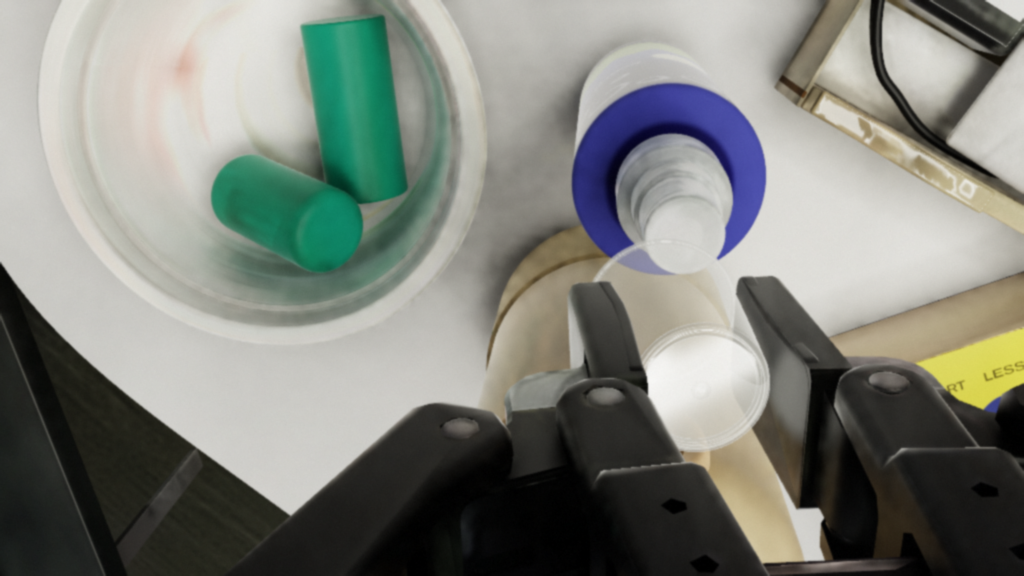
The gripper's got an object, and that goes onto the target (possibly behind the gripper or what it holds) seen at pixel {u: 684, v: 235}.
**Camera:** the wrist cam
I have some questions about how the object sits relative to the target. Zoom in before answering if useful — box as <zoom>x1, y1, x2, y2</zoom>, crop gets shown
<zoom>560, 180, 860, 480</zoom>
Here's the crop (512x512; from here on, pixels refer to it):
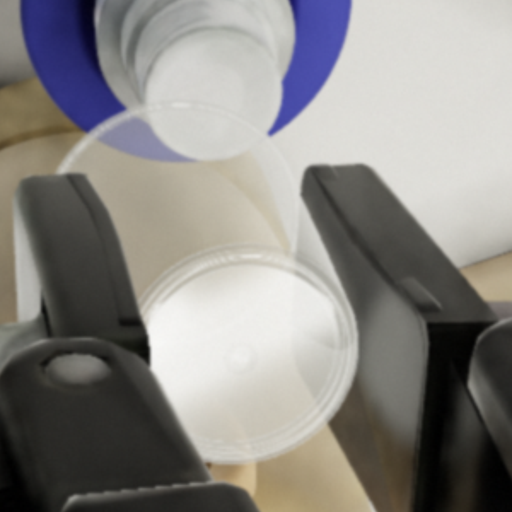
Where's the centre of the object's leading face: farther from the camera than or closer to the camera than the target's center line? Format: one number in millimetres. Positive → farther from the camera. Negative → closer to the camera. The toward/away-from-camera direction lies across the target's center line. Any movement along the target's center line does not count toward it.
1.3
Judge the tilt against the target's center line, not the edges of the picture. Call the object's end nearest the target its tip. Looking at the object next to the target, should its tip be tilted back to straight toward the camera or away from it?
Its tip should be tilted back away from the camera.
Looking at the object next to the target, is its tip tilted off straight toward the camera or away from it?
Its tip is tilted off toward the camera.
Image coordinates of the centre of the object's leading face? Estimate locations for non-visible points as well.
(170,224)
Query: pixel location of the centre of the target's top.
(212,95)
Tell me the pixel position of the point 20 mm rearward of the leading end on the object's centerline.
(210,299)
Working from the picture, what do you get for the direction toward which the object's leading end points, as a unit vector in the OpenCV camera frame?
[-0.05, -0.33, 0.94]
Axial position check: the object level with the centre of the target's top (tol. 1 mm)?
No
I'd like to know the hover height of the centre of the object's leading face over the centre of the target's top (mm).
39.2
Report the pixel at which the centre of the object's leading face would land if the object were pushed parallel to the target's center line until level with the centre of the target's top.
(152,119)
